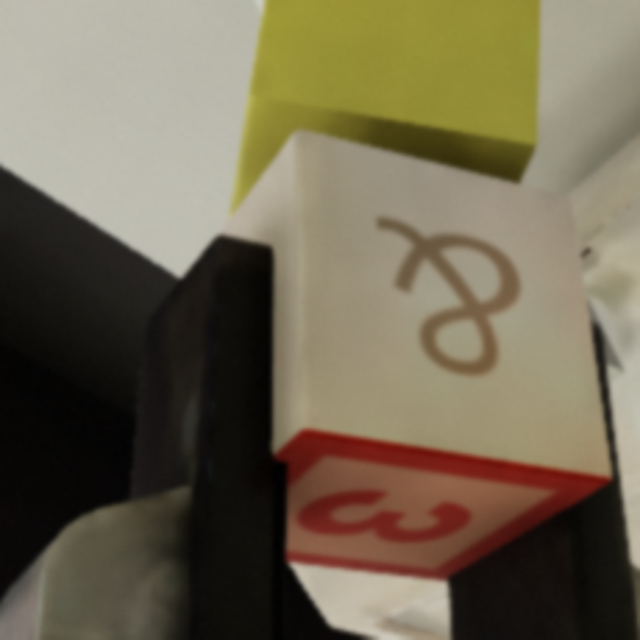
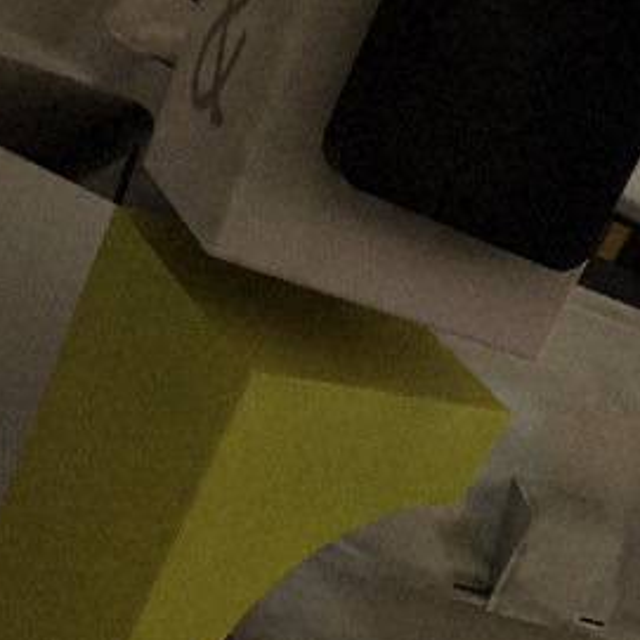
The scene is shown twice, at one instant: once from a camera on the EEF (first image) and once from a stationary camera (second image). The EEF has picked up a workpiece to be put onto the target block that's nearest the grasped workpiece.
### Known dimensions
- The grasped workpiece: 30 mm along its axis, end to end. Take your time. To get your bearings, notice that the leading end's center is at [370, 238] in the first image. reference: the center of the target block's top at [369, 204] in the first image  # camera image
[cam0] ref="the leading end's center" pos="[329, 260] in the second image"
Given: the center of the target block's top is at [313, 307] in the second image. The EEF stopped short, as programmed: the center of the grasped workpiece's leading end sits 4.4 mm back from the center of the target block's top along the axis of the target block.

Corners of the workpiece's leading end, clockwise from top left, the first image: [296, 124], [575, 194], [429, 327], [182, 278]
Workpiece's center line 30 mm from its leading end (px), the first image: [385, 517]
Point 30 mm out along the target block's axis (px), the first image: [341, 466]
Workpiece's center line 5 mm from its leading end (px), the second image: [350, 206]
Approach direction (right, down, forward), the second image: [-0.42, 0.80, 0.42]
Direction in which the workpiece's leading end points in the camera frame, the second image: [-0.37, 0.87, 0.31]
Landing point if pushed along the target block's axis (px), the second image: [308, 304]
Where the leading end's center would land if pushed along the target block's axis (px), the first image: [374, 203]

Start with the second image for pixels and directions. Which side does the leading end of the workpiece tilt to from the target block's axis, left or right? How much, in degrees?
Right, 3.8 degrees

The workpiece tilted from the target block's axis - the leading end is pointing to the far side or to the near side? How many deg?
Near side, 6.9 degrees

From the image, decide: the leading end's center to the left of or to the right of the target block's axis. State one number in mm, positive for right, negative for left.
-0.6

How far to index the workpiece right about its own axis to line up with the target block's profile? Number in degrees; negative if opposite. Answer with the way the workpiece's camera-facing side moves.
+16.6

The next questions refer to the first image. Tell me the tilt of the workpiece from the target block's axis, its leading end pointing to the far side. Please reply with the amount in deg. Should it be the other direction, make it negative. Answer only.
-2.2

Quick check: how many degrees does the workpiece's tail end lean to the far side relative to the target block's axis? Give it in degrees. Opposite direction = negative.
+2.2
